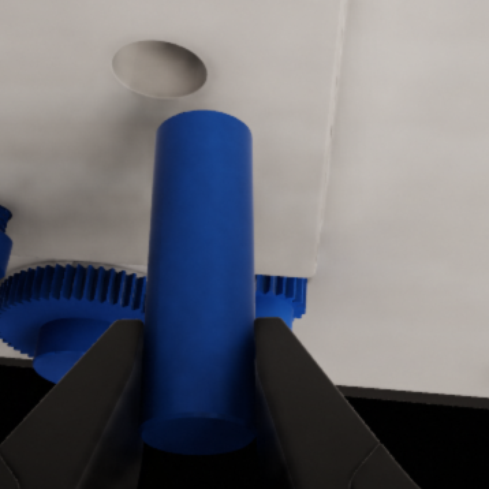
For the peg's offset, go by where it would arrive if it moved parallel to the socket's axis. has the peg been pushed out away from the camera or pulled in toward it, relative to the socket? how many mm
pulled in toward the camera, 4 mm

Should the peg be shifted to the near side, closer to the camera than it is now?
No

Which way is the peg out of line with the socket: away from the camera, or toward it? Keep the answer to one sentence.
It is out of line toward the camera.

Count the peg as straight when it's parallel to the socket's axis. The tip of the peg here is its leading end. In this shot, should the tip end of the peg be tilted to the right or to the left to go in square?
It should be tilted to the right.

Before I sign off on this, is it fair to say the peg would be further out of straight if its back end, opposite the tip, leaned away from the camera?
No

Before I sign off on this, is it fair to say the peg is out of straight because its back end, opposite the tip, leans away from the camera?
No

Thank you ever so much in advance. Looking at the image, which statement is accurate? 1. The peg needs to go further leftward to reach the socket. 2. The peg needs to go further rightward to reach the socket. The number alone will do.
1
